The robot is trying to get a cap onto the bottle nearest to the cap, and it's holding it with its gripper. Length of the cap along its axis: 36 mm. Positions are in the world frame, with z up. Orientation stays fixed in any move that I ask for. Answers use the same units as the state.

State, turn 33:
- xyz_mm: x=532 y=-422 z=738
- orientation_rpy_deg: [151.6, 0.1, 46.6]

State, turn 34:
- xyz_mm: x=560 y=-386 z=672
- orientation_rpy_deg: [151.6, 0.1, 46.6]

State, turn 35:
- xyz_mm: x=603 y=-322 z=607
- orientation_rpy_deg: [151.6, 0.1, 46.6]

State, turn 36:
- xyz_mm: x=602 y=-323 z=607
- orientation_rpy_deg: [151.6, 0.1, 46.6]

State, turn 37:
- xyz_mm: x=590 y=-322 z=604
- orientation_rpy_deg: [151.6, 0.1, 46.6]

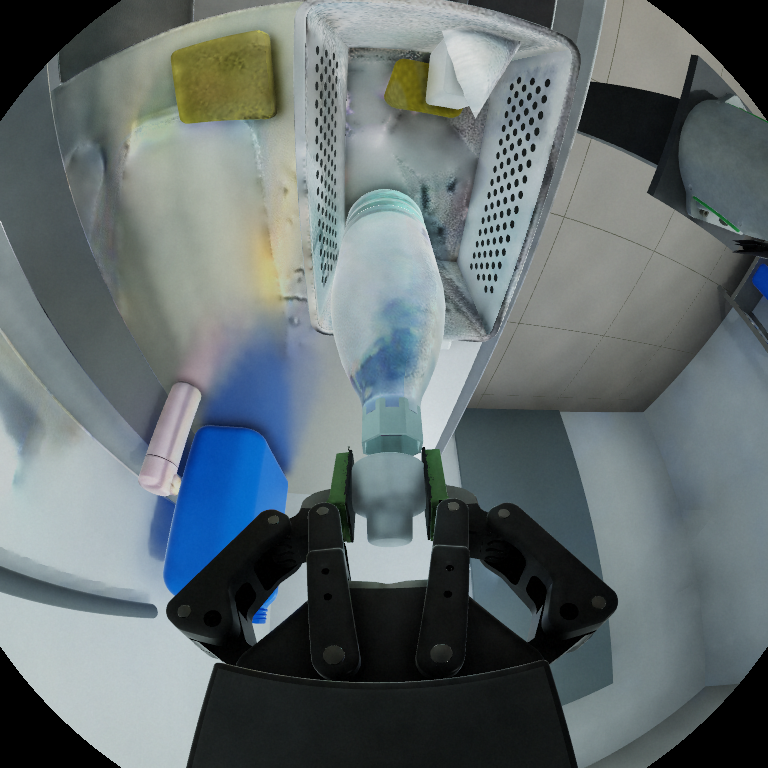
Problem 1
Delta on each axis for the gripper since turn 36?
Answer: x=-12 y=1 z=-3

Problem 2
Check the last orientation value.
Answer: [151.6, 0.1, 46.6]
